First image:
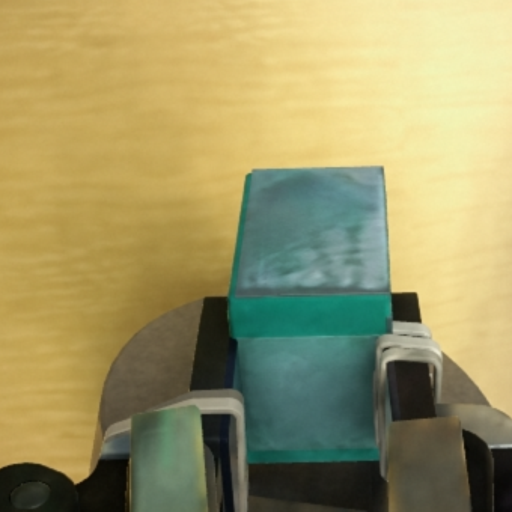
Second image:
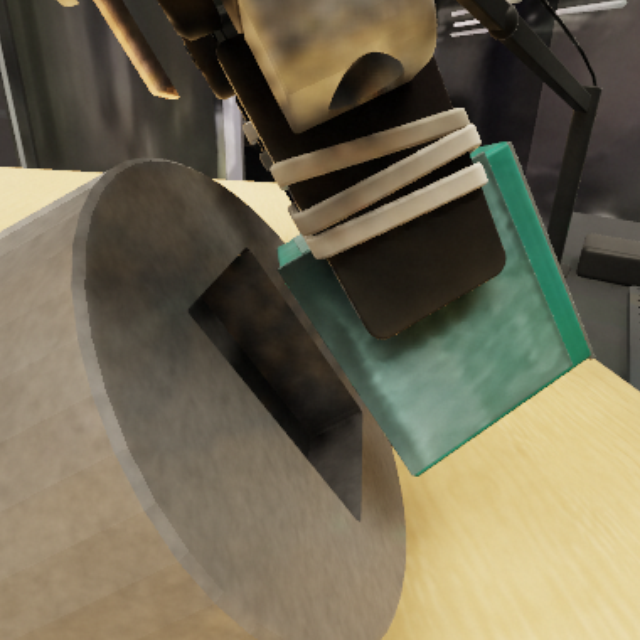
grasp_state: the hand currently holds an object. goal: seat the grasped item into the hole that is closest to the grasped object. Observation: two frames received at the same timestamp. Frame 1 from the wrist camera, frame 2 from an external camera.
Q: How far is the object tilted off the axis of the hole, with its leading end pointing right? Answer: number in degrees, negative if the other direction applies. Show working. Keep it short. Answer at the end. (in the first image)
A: Leading end at (321, 389)
30 mm back along its center line: (314, 260)
If it were straight, that would be at (358, 264)
The difference has a component of 44.0 px left
At about 5.68 px/mm, that's 44.0 / 5.68 = 7.7 mm
Its rear end leans asin(7.7 / 30) = 15° that way, so its leading end points right
Answer: 15
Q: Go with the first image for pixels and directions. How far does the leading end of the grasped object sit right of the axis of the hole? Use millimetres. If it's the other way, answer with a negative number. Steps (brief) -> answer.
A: Leading end at (321, 389), hole at (312, 419)
Gap along the axis ≈ 7.7 mm
Pushed straight in, it lands at (313, 418)
Its miss has a component of 0.7 px right
Scale that way ≈ 5.17 px/mm
Offset = 0.7 / 5.17 = 0.1 mm
Answer: 0.1
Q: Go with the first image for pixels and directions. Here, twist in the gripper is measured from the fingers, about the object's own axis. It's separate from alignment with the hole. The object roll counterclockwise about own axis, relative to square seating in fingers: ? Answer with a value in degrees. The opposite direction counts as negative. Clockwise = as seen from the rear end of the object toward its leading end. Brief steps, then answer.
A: Across its leading end, its midline runs from (252, 391) to (391, 387)
Square in the fingers, that would run from (252, 392) to (391, 386)
So it's rolled about 1° clockwise
Answer: -1
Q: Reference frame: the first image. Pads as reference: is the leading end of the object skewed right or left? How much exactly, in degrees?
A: Right, 1°
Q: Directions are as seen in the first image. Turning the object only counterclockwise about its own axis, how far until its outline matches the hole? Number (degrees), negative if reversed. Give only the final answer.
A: 2
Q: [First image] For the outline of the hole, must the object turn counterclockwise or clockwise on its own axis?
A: Counterclockwise
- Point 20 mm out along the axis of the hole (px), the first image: (335, 341)
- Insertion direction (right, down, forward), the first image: [-0.24, 0.82, 0.53]
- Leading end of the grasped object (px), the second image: (339, 357)
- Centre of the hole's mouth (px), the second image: (300, 375)
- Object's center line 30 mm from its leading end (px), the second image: (483, 267)
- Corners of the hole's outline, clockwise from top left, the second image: (246, 245), (362, 412), (361, 525), (186, 310)
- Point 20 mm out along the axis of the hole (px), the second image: (403, 324)
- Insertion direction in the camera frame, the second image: [-0.89, 0.45, 0.08]
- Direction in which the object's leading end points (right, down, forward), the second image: [-0.84, 0.52, -0.17]
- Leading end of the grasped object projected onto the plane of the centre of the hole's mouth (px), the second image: (300, 377)
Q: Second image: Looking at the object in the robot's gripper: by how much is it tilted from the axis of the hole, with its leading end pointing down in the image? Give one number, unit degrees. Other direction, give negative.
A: 5
